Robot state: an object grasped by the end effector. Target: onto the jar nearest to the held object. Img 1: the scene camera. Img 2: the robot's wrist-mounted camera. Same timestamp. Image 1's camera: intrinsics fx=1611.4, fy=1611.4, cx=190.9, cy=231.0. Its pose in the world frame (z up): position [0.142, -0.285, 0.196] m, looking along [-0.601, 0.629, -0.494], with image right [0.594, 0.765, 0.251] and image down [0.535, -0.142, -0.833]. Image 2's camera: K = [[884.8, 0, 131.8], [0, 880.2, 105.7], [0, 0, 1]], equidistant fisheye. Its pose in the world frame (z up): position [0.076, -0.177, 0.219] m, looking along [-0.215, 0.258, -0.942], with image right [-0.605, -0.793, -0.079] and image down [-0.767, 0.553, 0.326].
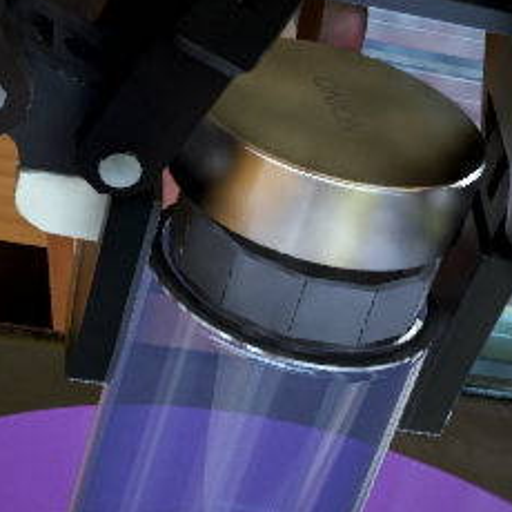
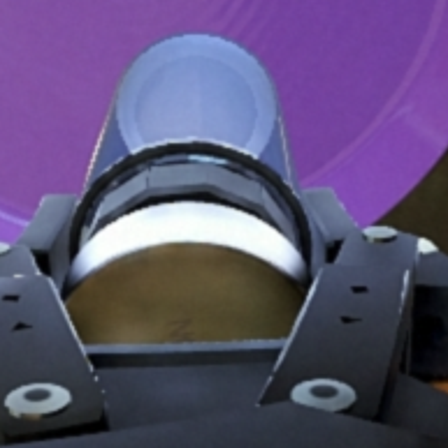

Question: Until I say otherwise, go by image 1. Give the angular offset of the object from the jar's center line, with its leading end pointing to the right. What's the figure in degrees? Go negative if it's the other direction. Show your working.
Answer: Leading end at (313, 184)
10 mm back along its center line: (333, 123)
If it were straight, that would be at (334, 123)
The difference has a component of 1.1 px to the left
At about 7.25 px/mm, that's 1.1 / 7.25 = 0.2 mm
Its back end leans asin(0.2 / 10) = 1° that way, so its leading end points to the right
Final answer: 1
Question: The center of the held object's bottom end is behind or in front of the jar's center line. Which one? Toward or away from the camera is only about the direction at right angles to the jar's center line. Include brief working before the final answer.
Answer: Image 1: leading end at (313, 184), jar at (314, 212)
Image 2: leading end at (188, 317), jar at (188, 285)
Let g be the gap along the axis, d the offset away from image 1's camera, and s the offset to the right in image 1
s ≈ -1.4 mm
In image 1 it looks 3.8 mm out along the axis: 0.89 g + 0.46 d = 3.8
In image 2 it looks 5.5 mm out along the axis: 0.51 g + 0.84 d - 0.19 s = 5.5
Solving: g = 1.5 mm, d = 5.3 mm
Final answer: behind
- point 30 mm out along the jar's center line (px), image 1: (381, 19)
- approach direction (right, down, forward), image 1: [-0.25, 0.83, 0.49]
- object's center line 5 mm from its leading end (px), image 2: (188, 333)
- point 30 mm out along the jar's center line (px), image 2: (183, 395)
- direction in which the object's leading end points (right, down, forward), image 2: [0.06, -0.33, 0.94]
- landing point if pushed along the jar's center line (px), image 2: (188, 312)
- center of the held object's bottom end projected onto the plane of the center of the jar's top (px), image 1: (310, 193)
